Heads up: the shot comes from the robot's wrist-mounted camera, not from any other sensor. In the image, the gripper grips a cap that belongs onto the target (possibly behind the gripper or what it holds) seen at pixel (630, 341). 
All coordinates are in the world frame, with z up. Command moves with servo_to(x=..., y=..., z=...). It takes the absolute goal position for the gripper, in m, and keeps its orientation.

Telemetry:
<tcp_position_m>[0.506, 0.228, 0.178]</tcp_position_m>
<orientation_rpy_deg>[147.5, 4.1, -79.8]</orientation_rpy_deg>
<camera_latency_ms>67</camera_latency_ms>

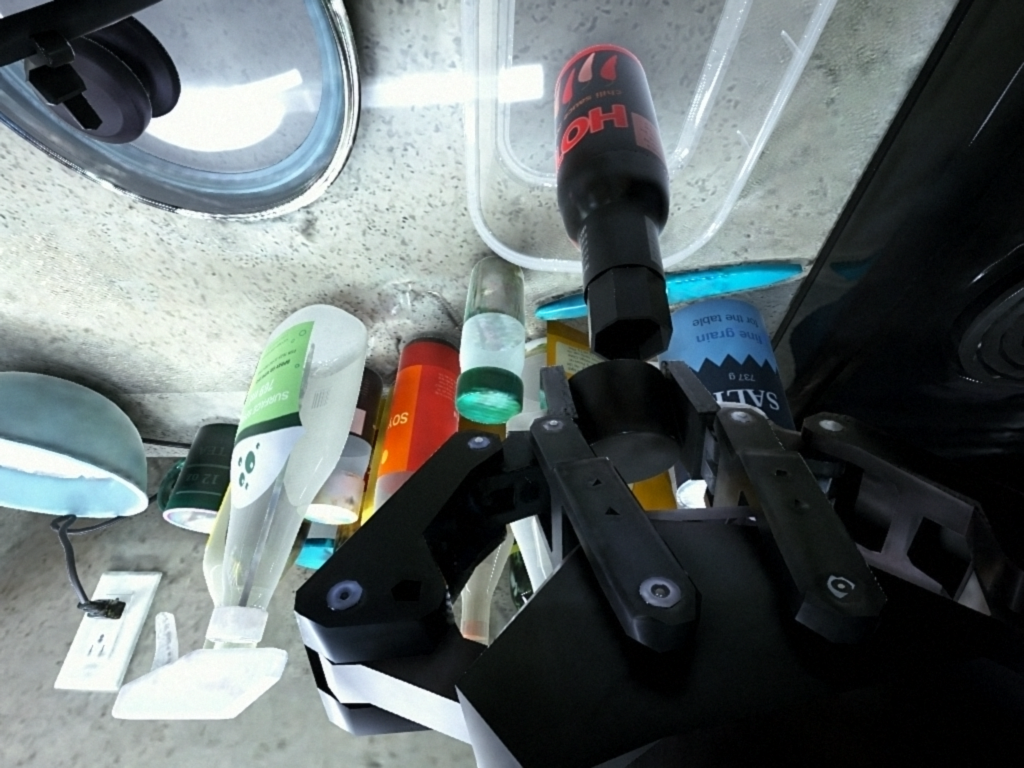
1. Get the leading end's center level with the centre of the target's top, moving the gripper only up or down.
servo_to(x=0.506, y=0.228, z=0.157)
